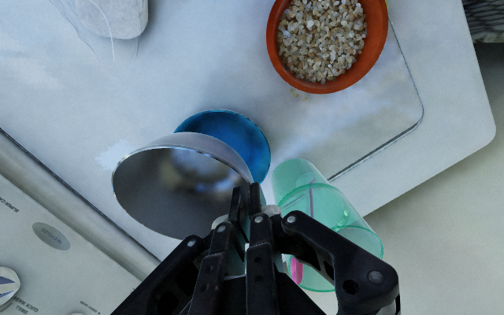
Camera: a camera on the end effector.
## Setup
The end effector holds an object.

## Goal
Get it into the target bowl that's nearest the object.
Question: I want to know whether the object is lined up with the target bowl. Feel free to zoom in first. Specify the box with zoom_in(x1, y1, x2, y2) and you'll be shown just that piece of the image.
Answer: zoom_in(60, 20, 300, 260)
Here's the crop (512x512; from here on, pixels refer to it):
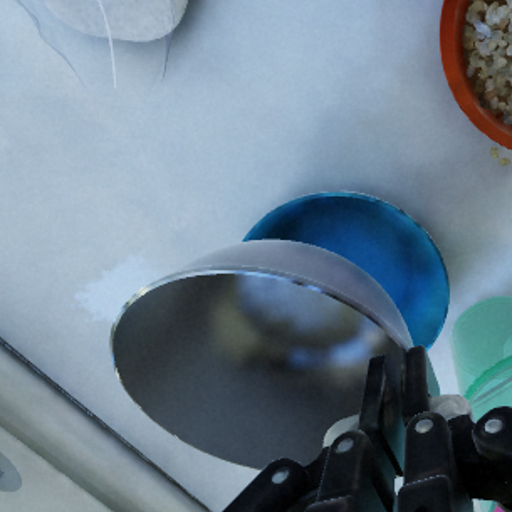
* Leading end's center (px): (302, 308)
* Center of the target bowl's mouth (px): (341, 297)
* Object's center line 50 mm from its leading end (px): (269, 392)
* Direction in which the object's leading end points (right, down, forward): [0.09, -0.62, 0.78]
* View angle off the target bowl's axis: 23.1 deg
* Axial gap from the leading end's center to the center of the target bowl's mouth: 26 mm
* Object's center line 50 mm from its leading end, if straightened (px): (286, 363)
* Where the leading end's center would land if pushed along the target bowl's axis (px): (308, 287)
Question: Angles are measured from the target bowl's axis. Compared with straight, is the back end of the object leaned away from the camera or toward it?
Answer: Away from the camera
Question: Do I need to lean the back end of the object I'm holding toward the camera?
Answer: Yes.
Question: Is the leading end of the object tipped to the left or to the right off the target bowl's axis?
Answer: Right
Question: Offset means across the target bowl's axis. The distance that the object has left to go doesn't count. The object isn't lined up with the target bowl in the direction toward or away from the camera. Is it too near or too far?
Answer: Too near
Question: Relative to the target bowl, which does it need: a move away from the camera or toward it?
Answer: away
